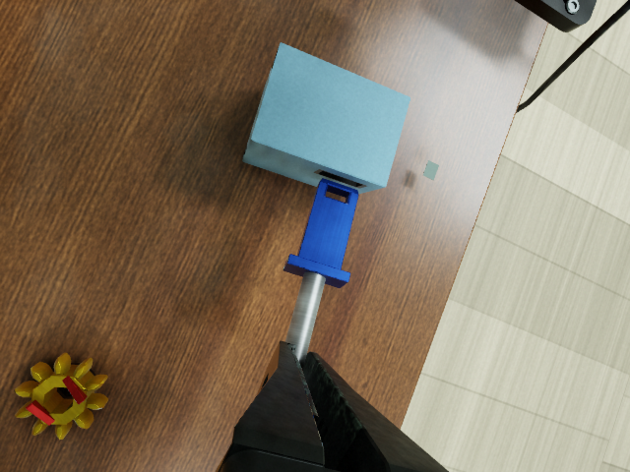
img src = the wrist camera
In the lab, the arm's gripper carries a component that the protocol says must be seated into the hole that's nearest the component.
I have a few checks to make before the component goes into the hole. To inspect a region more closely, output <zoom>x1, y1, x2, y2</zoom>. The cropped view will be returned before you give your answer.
<zoom>270, 140, 490, 360</zoom>
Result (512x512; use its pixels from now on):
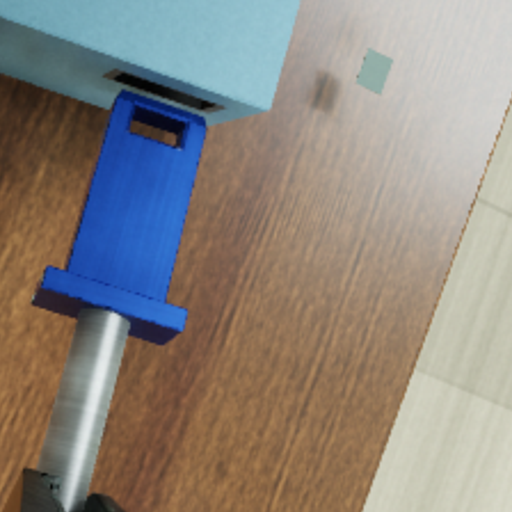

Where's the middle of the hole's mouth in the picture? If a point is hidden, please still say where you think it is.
(163, 92)

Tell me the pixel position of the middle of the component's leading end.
(160, 109)

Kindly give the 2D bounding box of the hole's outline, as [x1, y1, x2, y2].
[111, 72, 217, 110]

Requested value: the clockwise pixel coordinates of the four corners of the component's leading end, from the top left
(121, 86), (207, 116), (197, 130), (113, 101)

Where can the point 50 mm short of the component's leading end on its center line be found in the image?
(101, 331)

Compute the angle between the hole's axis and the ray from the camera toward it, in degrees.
78 degrees

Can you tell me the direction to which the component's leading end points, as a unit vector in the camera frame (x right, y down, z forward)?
[0.25, -0.89, 0.37]

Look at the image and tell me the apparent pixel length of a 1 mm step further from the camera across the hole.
1.0

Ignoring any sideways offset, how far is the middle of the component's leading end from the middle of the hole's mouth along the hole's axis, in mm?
5.2 mm

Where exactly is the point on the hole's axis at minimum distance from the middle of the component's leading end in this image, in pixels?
(157, 114)

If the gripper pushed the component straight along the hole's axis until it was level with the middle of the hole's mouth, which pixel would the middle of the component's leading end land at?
(166, 85)

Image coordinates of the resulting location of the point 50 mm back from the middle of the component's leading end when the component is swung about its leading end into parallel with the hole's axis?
(94, 338)

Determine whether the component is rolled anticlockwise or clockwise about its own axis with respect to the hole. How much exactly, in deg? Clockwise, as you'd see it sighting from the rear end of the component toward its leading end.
anticlockwise, 7 degrees

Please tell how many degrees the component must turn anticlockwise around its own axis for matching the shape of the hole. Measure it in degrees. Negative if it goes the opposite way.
-7

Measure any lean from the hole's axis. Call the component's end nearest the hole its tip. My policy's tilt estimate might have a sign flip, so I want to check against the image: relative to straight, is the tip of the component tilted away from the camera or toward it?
The tip is tilted away from the camera.

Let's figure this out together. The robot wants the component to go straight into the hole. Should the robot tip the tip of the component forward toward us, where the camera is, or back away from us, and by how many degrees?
Forward toward us, 18 degrees.

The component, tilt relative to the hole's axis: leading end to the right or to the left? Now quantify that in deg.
left, 1 degree

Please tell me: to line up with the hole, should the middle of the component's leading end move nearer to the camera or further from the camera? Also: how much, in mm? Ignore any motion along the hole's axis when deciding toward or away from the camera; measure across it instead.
Unclear from this view: somewhere between 1.0 mm nearer and 9.0 mm further. A closer look or another angle would help.

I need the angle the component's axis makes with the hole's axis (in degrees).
18 degrees
